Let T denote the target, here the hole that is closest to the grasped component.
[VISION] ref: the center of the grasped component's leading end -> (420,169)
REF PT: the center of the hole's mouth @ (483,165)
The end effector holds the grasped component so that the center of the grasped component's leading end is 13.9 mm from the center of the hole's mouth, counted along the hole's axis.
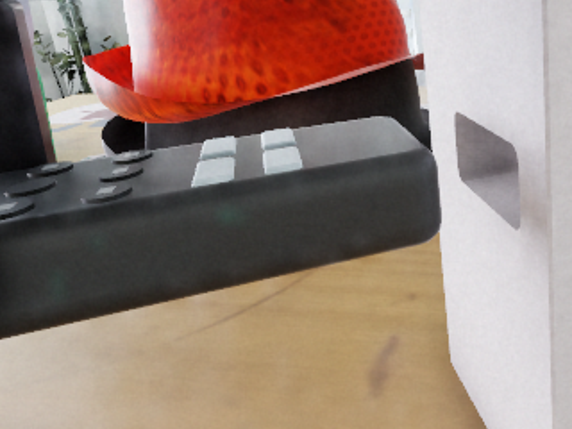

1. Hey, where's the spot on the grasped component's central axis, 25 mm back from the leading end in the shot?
(279,194)
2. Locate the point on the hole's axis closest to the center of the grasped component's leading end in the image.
(416,177)
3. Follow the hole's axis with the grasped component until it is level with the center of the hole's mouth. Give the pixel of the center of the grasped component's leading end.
(490,156)
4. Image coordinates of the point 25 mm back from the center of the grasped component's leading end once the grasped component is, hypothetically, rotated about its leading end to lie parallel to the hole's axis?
(279,194)
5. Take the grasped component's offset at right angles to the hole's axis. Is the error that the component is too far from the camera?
No
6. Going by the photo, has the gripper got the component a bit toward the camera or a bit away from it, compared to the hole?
A bit toward the camera, 4.5 mm.
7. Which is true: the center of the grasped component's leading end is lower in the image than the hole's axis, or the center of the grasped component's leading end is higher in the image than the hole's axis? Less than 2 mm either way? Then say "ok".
ok
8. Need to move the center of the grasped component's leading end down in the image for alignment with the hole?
Yes
